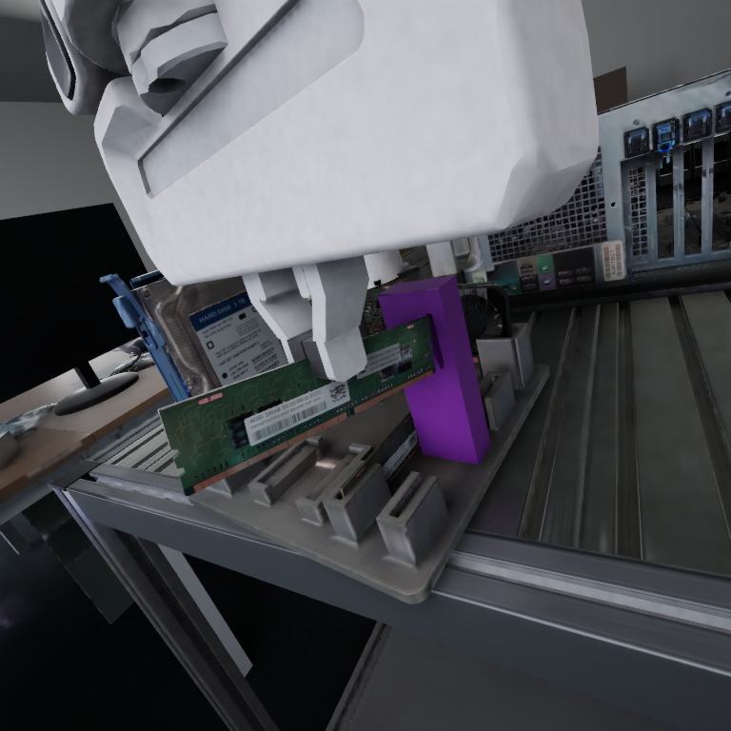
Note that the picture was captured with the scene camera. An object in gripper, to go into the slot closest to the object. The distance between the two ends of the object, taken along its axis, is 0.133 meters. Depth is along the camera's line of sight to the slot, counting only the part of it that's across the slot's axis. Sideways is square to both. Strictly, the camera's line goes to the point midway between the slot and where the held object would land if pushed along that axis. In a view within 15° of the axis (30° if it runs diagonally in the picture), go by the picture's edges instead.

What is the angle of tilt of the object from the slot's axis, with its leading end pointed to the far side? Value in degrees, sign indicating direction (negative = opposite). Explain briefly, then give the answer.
If it were straight, the object would be seen about 39° from end-on
It's seen about 41° from end-on
Its tail end leans 41 - 39 = 2° to the far side, so its leading end points to the near side
=> -2

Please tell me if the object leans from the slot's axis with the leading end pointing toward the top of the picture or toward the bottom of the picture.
Down
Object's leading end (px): (431, 344)
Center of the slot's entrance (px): (435, 342)
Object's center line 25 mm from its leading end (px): (399, 358)
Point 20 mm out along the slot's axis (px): (417, 359)
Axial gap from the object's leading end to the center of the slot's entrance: 4.1 mm
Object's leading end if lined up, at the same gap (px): (431, 345)
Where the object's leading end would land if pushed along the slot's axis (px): (434, 341)
